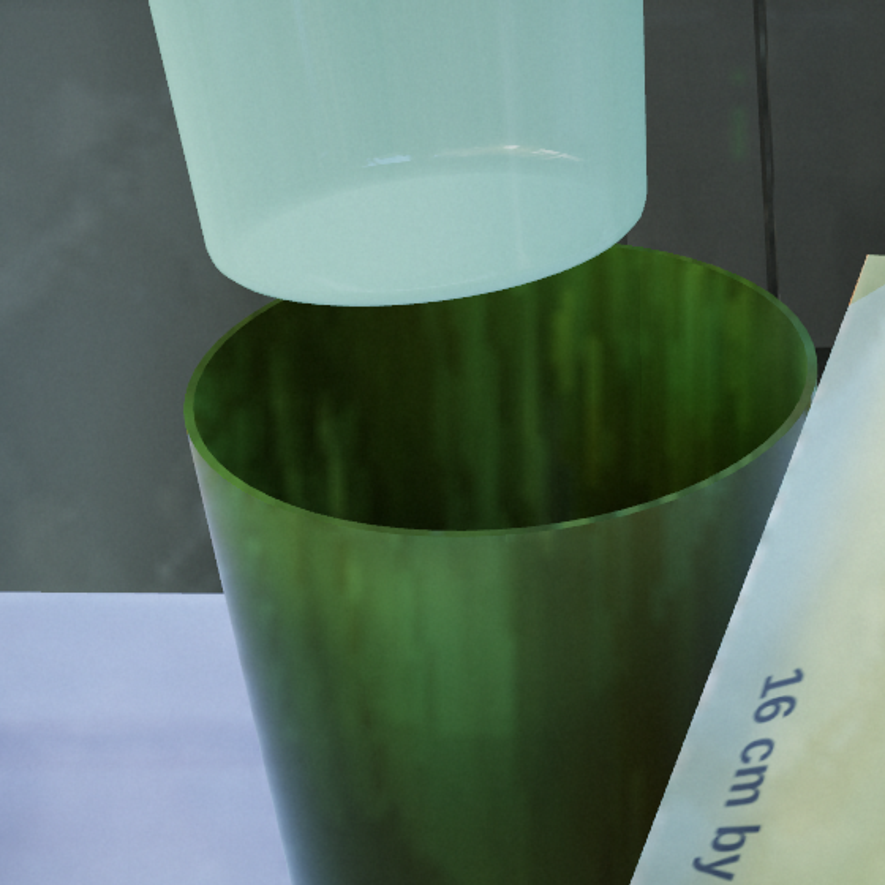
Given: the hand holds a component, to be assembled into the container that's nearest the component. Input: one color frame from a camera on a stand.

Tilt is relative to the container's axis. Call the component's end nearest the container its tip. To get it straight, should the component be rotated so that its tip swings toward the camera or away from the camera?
Away from the camera

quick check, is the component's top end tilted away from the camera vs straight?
yes

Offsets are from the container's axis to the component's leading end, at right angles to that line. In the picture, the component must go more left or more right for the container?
More right

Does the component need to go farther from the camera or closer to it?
Closer to the camera, by 2.9 mm.

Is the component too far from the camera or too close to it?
Too far from the camera, by 2.9 mm.

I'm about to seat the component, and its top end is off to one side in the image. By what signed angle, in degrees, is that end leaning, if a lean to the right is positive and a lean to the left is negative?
-1.7°

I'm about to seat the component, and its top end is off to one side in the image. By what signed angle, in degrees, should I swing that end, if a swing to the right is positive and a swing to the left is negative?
1.7°

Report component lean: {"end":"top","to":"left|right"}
{"end":"top","to":"left"}
